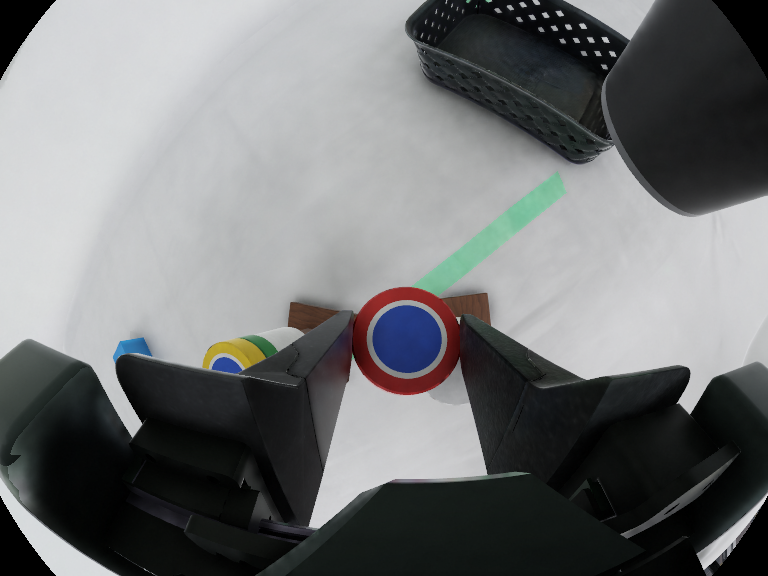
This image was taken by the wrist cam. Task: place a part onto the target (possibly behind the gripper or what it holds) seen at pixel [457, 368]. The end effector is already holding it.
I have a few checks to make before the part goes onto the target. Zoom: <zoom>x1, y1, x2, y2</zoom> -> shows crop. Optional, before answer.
<zoom>210, 180, 540, 510</zoom>
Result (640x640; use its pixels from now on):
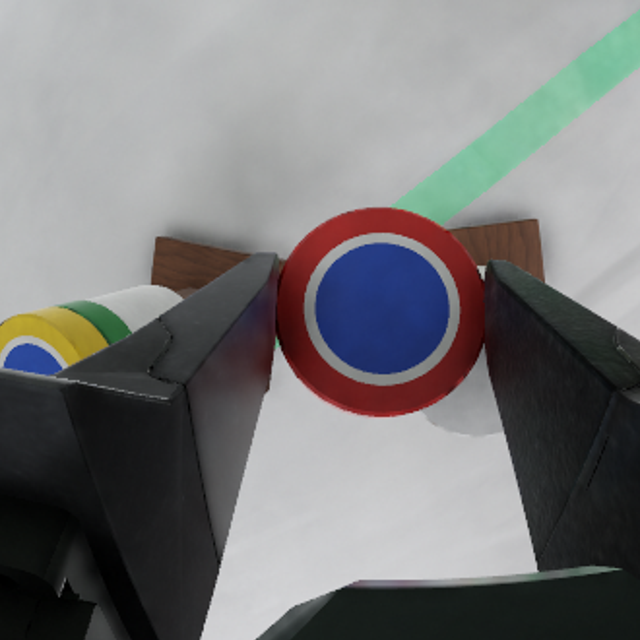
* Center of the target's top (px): x=480, y=364
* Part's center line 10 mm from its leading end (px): x=381, y=310
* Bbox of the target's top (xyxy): [399, 284, 560, 439]
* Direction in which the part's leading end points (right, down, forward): [-0.01, 0.38, 0.93]
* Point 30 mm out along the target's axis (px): x=486, y=405
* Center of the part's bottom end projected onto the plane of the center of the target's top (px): x=389, y=302
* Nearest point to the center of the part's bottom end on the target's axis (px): x=484, y=394
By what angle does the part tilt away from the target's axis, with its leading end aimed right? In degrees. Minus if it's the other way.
-11
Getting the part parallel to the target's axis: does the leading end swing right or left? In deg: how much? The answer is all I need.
11° right
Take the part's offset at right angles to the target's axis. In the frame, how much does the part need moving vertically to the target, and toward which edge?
15 mm, toward the bottom edge
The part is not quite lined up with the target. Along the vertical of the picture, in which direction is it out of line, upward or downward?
Upward
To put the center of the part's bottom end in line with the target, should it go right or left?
Right
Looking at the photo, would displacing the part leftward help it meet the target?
No
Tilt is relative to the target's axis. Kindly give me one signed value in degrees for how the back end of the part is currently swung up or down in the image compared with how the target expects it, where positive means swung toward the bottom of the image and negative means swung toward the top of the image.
-23°
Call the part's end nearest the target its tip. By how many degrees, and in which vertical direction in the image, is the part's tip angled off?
23° down
